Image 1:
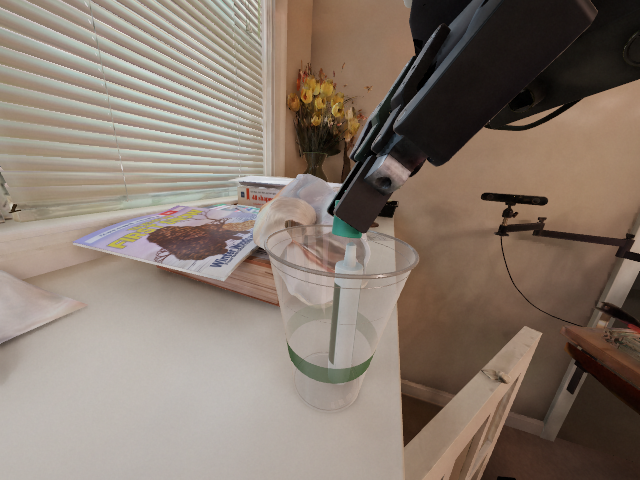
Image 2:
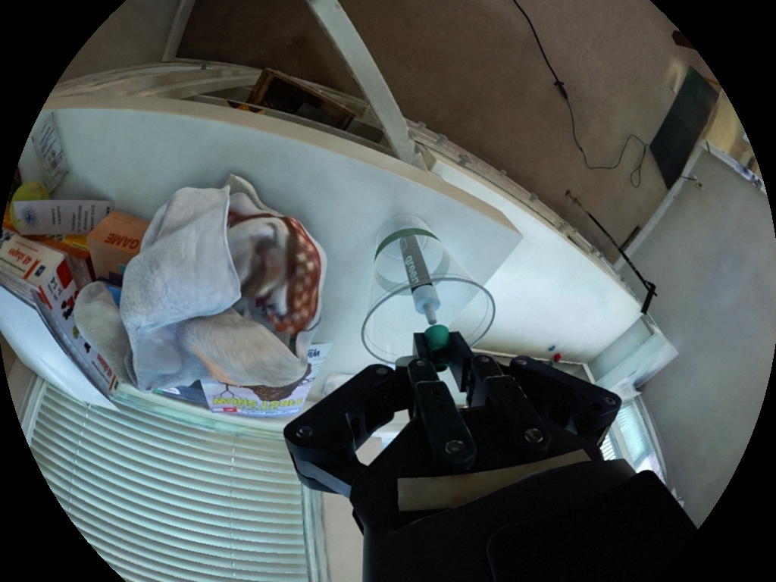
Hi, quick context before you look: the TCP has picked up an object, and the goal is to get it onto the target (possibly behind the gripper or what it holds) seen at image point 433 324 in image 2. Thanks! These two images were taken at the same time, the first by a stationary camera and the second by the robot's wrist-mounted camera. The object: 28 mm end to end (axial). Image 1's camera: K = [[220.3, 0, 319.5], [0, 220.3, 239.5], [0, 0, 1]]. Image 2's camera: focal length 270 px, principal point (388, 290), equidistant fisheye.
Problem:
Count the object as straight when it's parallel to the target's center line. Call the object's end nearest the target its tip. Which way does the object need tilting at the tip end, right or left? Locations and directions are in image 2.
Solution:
Left
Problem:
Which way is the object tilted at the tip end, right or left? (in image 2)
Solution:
Right
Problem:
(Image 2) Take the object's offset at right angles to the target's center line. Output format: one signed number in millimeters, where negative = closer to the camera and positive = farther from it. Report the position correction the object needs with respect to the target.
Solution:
-4
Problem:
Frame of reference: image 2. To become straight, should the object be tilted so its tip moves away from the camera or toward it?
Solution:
It should be tilted so its tip moves toward the camera.
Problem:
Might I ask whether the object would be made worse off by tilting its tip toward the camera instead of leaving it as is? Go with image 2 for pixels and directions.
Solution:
No
